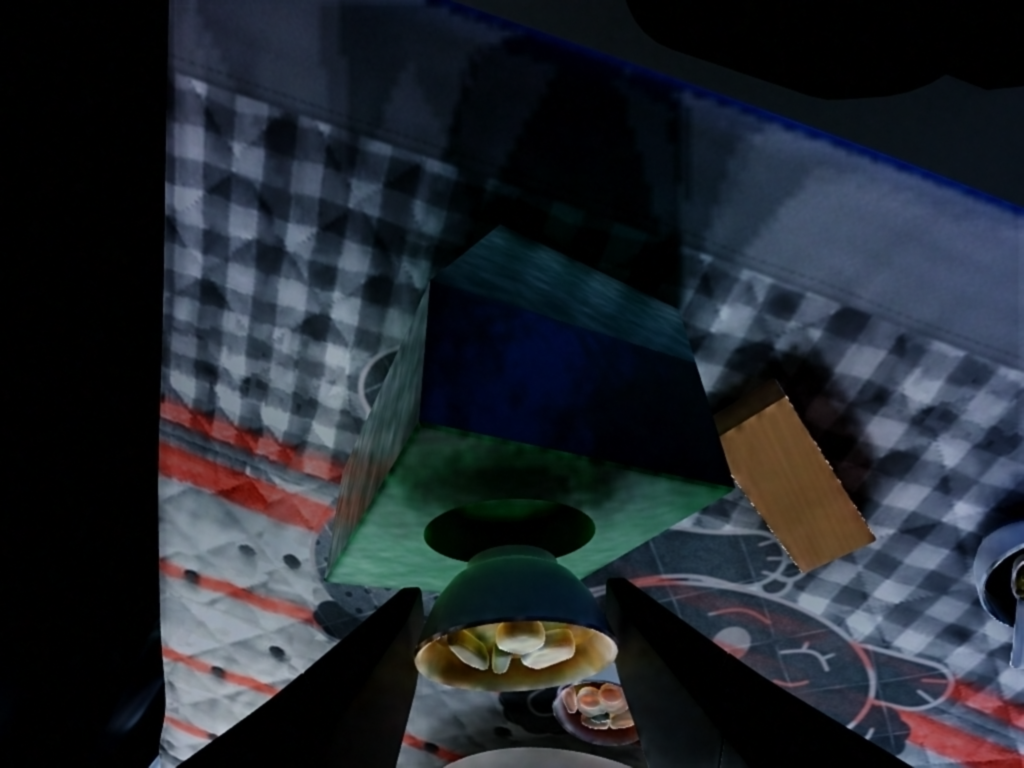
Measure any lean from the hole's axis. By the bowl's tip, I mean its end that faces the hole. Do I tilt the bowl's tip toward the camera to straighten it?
Yes.
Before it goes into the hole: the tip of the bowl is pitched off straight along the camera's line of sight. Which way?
Away from the lens
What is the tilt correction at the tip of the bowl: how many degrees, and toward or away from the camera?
7.7° toward the camera
